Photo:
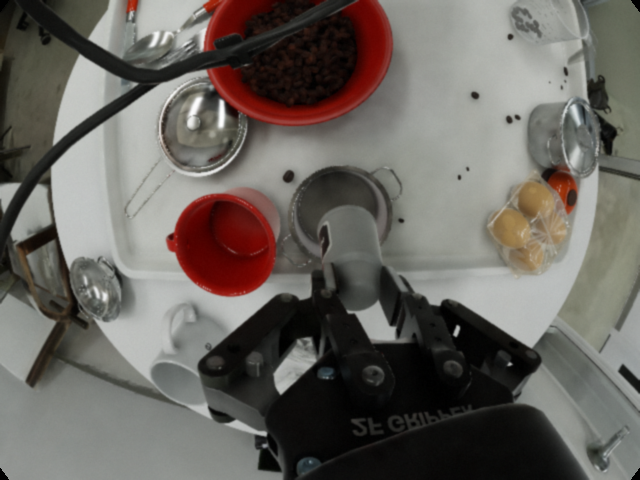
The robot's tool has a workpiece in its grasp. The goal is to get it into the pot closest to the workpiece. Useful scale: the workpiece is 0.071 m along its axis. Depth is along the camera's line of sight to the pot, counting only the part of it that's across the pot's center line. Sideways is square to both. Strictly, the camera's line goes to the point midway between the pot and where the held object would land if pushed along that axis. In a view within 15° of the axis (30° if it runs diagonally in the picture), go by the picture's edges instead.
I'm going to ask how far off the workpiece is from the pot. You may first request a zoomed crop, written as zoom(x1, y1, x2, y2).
zoom(230, 190, 440, 400)
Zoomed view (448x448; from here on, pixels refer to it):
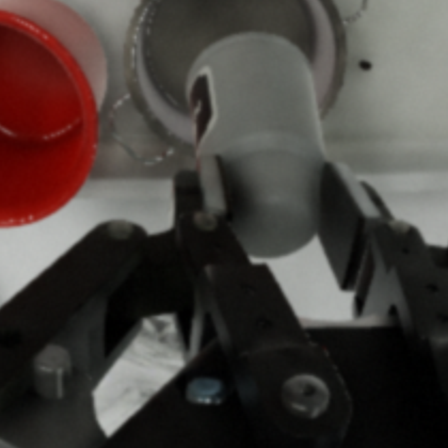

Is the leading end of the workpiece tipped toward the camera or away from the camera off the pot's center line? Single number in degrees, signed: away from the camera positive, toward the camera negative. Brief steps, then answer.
Leading end at (249, 86)
50 mm back along its center line: (265, 182)
If it were straight, that would be at (272, 136)
The difference has a component of 42.9 px away from the camera
At about 3.04 px/mm, that's 42.9 / 3.04 = 14.1 mm
Its tail end leans asin(14.1 / 50) = 16° that way, so its leading end points toward the camera
Answer: -16

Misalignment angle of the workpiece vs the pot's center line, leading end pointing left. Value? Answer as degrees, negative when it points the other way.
-9

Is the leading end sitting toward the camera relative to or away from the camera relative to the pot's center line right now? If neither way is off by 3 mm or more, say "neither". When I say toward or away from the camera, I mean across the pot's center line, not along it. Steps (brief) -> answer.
Leading end at (249, 86), pot at (237, 61)
Gap along the axis ≈ 38.9 mm
Pushed straight in, it lands at (238, 60)
Its miss has a component of 0.1 px toward the camera
Scale that way ≈ 2.22 px/mm
Offset = 0.1 / 2.22 = 0.0 mm
Answer: neither
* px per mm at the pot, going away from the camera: 2.2
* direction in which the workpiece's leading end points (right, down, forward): [-0.01, -0.61, 0.80]
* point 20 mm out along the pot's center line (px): (242, 73)
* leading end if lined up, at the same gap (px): (248, 86)
